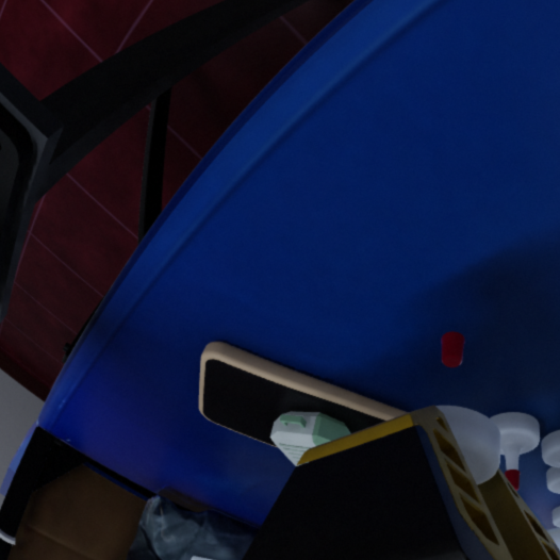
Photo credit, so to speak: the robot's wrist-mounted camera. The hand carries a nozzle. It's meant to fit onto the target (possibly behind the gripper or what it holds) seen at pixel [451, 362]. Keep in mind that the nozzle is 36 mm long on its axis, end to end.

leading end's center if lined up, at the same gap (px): (447, 426)
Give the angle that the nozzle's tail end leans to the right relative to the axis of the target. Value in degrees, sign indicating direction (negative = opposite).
-3
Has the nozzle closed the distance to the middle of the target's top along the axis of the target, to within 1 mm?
no
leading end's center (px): (450, 435)
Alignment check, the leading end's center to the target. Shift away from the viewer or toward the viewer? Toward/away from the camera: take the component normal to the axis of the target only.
toward
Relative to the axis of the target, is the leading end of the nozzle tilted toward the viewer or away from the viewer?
away
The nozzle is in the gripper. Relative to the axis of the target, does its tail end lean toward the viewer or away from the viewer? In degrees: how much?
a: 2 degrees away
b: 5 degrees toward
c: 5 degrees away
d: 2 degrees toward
b
